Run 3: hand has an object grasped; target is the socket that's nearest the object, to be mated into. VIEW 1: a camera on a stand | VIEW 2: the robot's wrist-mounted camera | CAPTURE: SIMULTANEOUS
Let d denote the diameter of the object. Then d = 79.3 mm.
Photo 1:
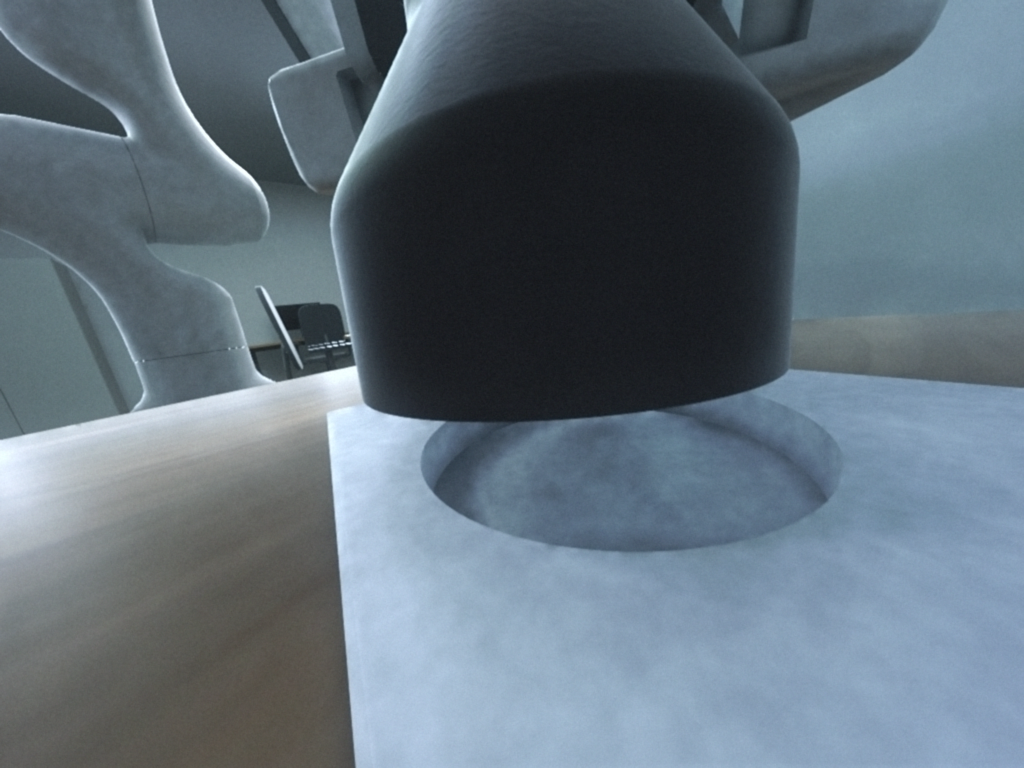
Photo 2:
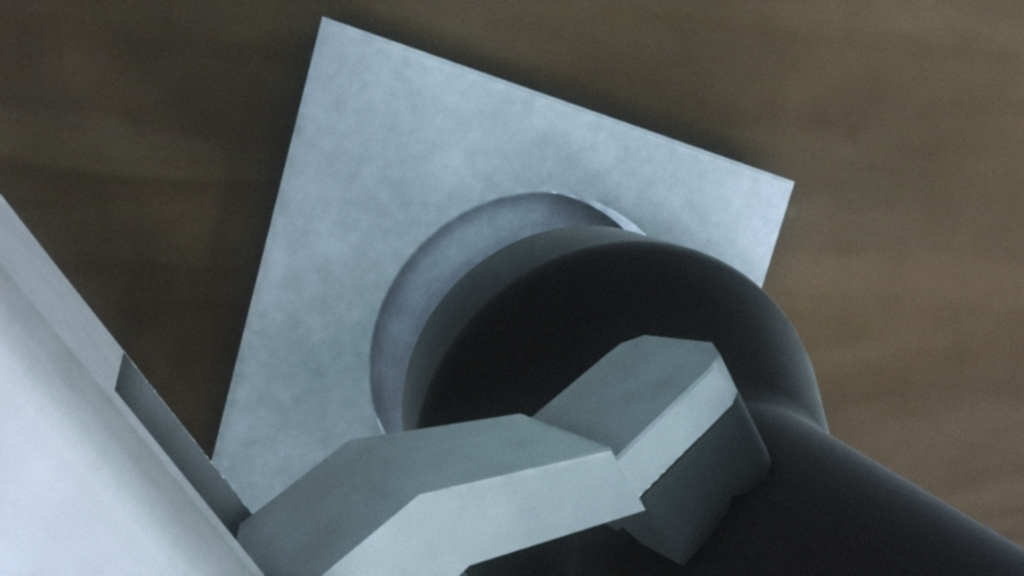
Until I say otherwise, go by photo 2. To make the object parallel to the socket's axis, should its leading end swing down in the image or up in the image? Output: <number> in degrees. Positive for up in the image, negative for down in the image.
-1

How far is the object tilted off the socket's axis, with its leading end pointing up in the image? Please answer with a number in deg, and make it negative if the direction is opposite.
+1

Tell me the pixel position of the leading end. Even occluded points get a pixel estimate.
x=580, y=402

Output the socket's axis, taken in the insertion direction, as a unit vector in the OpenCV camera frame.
[-0.28, -0.16, 0.95]

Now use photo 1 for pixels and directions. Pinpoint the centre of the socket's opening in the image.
x=596, y=421

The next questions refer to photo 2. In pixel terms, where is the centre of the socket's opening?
x=539, y=360

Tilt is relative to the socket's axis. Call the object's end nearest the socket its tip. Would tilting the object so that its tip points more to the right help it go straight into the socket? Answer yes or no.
no

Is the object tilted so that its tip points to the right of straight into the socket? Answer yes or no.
yes

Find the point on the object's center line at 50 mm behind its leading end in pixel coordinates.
x=680, y=511

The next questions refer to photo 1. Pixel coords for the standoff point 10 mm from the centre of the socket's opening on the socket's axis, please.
x=593, y=379

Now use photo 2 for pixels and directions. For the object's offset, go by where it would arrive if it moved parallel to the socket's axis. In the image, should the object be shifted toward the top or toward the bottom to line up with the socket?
Toward the top

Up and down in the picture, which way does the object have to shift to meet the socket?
Up

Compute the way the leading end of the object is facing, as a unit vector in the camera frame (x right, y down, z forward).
[-0.22, -0.19, 0.96]

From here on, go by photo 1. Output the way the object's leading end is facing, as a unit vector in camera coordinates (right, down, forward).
[0.10, 0.98, 0.18]

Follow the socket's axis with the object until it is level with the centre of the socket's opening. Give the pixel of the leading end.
x=560, y=424

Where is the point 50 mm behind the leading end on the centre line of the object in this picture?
x=535, y=116

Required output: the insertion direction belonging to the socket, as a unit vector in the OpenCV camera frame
[0.13, 0.96, 0.24]

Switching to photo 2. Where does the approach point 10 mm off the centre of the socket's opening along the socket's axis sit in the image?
x=553, y=372

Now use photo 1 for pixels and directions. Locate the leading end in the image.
x=555, y=367

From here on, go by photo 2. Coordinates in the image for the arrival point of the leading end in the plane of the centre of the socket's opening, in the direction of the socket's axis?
x=559, y=384
